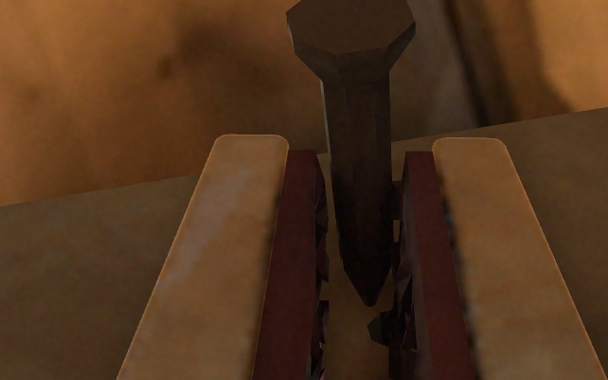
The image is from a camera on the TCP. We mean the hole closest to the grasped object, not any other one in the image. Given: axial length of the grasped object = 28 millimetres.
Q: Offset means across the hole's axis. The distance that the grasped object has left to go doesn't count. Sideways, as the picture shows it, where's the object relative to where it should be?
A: Too far left
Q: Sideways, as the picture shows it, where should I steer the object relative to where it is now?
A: Further right
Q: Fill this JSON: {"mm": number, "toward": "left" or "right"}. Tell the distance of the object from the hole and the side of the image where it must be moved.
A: {"mm": 2, "toward": "right"}
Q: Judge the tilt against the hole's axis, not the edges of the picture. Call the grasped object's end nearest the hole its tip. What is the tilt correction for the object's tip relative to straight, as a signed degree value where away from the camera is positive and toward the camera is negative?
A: -10°
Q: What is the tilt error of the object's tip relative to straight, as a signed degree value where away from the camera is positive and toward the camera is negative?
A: +10°
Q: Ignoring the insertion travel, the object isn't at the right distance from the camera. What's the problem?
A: It's too close to the camera.
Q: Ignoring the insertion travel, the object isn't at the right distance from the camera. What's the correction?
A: Move it farther from the camera.
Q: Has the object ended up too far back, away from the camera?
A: No
